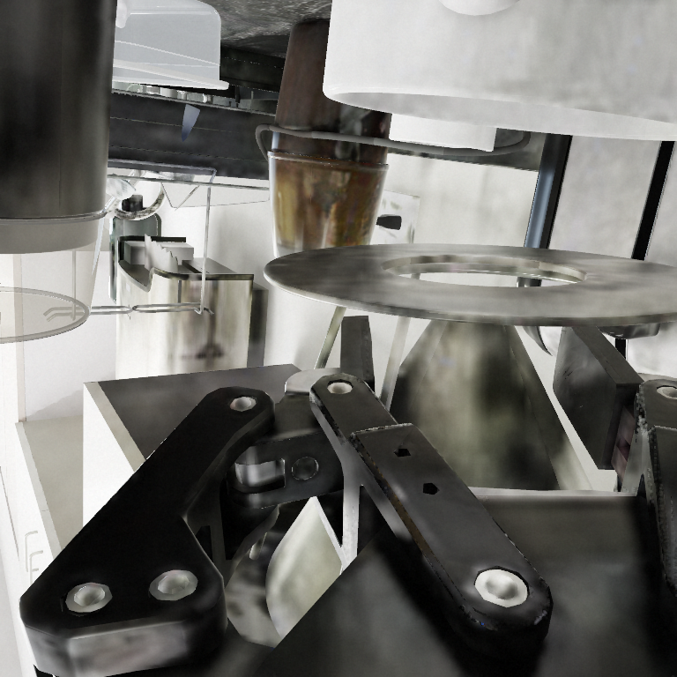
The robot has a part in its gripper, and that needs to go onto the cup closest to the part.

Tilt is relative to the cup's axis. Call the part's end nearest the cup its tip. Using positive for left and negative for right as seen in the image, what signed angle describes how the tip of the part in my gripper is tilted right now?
5.9°
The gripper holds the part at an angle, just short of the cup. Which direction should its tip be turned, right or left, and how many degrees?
Right, 5.9 degrees
